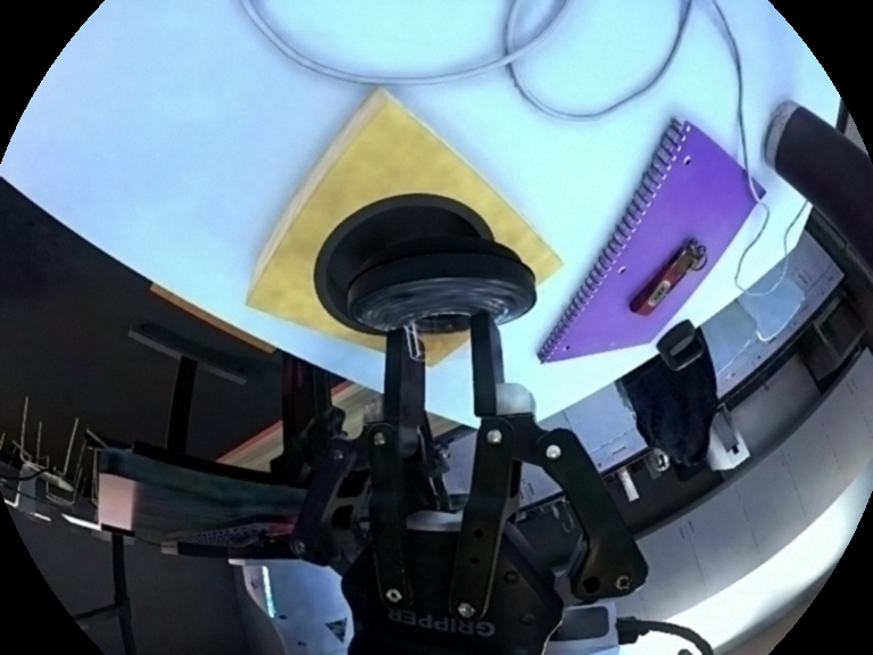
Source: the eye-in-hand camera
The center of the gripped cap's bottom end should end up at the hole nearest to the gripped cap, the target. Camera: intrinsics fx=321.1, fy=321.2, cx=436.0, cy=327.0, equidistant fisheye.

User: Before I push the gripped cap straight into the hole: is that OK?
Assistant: No. Tilt the gripped cap's back end 14.0° to the right and 21.4° nearer to the camera, pivoting on its leading end. Move the gripped cap 13.6 mm to the left and 8.8 mm further from the camera. Then slide it straight in.
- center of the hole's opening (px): [408, 277]
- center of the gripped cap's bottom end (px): [440, 277]
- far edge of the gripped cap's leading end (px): [452, 303]
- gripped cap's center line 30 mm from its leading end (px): [445, 347]
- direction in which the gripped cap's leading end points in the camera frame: [-0.06, -0.97, 0.25]
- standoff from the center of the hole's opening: 15.8 mm
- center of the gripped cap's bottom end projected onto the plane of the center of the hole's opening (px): [432, 255]
